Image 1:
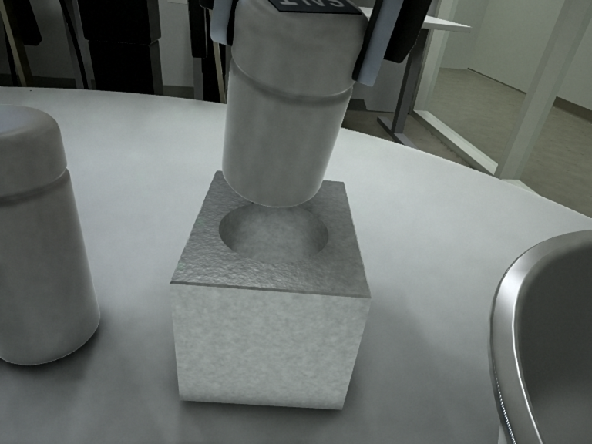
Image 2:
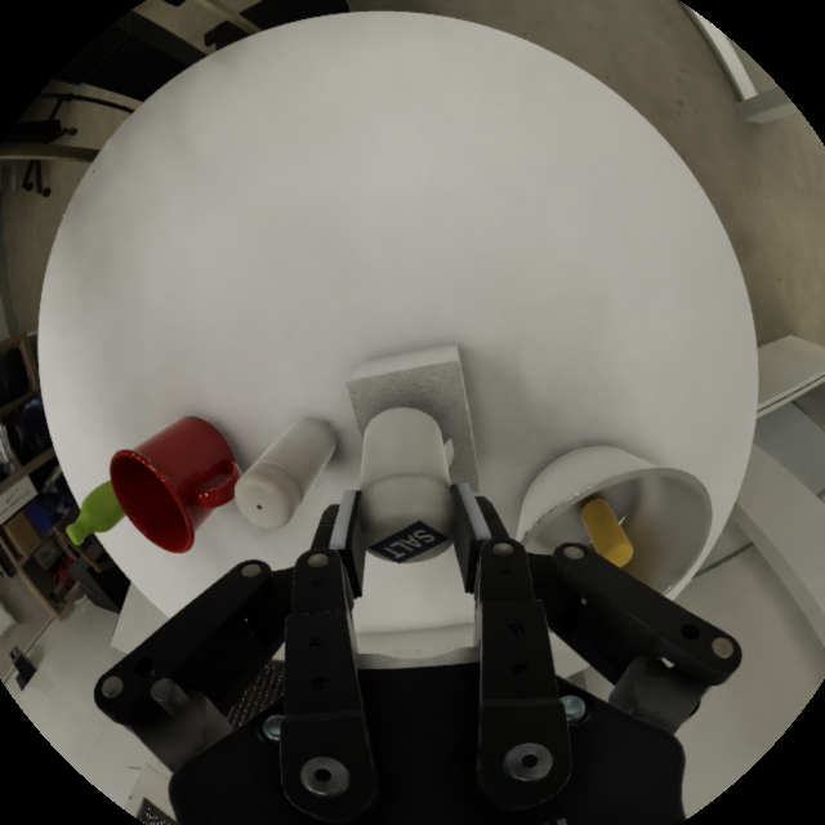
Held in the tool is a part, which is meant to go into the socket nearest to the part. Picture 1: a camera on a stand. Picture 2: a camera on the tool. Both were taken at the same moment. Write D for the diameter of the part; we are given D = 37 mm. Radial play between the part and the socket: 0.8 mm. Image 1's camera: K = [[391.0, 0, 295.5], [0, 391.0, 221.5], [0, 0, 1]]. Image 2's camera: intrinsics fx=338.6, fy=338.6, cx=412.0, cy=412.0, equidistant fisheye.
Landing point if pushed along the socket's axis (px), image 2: [406, 425]
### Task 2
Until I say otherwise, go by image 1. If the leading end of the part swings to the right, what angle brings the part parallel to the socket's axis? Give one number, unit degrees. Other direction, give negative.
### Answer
6
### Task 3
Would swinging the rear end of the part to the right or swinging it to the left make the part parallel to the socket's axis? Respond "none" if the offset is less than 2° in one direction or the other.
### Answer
Left
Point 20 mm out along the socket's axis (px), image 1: [278, 177]
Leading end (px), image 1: [271, 174]
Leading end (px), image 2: [402, 436]
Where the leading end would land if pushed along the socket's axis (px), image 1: [269, 206]
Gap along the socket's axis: 13 mm
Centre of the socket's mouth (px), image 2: [417, 452]
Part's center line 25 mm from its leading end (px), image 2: [404, 473]
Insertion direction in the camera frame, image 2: [0.11, -0.37, 0.92]
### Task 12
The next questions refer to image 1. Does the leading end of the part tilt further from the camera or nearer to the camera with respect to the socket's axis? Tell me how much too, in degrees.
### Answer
15° further
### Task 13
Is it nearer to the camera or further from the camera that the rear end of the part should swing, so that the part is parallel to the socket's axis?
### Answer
Further
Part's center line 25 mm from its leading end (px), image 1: [283, 116]
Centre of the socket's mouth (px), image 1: [274, 229]
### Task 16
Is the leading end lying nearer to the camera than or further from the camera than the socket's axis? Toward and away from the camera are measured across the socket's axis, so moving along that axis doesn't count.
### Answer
Further
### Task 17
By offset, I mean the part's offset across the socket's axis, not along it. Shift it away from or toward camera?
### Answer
Toward
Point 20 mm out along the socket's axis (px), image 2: [413, 471]
